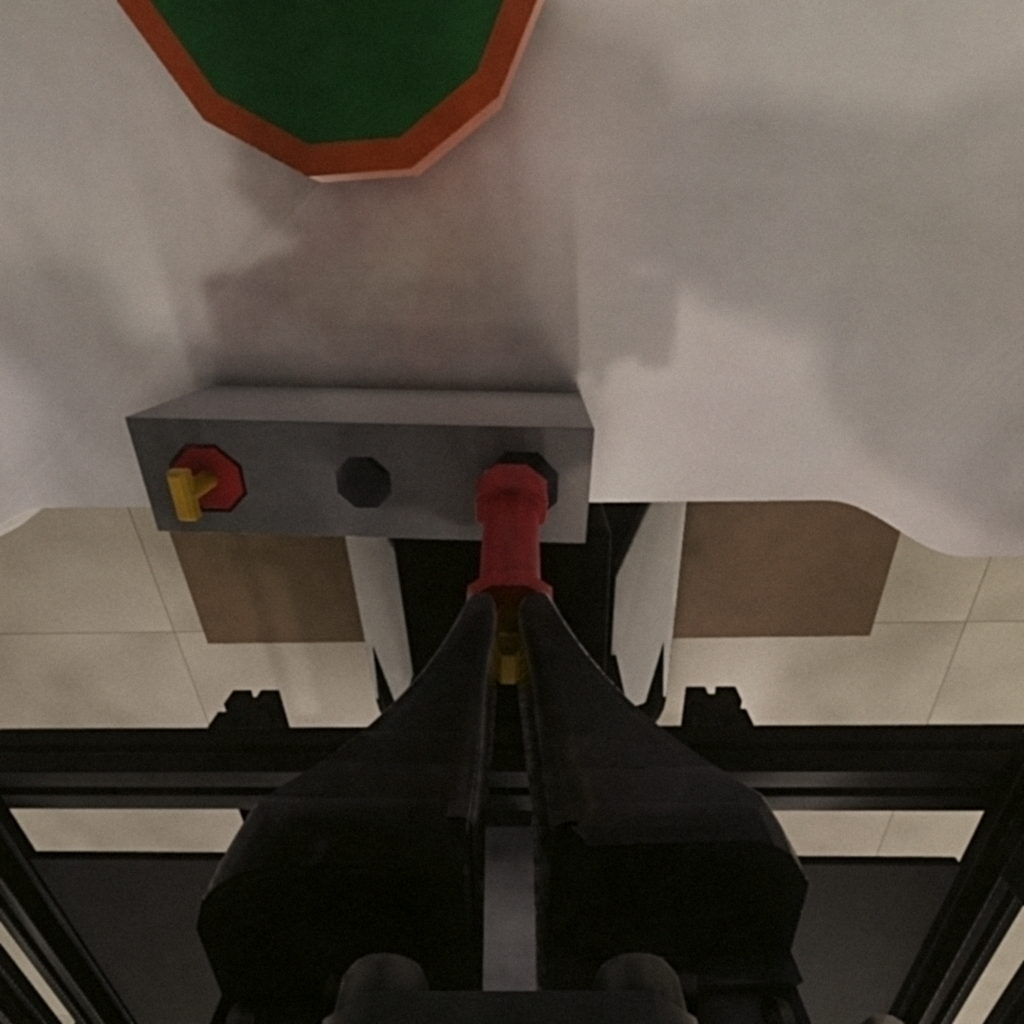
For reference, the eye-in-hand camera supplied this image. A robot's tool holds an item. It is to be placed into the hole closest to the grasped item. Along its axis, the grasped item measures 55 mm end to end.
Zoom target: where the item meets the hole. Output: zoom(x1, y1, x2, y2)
zoom(390, 330, 800, 740)
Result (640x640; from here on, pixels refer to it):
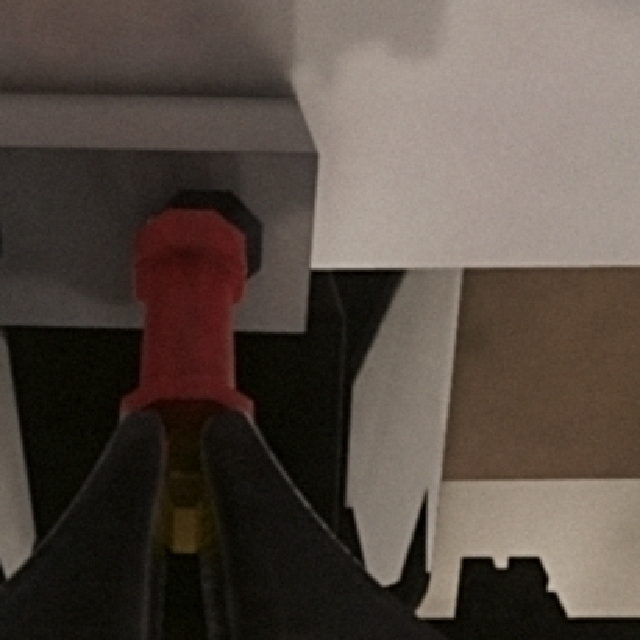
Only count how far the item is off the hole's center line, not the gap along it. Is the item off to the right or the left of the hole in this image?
The left
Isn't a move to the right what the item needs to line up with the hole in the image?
Yes
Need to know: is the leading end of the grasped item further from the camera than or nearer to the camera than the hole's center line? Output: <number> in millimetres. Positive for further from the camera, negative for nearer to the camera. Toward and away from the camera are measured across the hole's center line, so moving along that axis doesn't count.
-2.1
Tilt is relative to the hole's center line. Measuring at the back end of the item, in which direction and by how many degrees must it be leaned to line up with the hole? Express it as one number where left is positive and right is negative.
+2°
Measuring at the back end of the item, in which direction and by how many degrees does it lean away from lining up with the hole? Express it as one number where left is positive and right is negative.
-2°
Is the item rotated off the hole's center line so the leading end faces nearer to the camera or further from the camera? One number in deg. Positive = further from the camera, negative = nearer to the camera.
-21
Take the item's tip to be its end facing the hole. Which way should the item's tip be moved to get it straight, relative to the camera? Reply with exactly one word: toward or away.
away
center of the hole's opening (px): (204, 245)
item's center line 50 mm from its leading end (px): (185, 499)
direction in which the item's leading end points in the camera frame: [0.01, -0.72, 0.69]
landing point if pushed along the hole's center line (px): (191, 233)
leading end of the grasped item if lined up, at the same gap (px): (203, 258)
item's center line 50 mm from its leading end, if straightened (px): (176, 399)
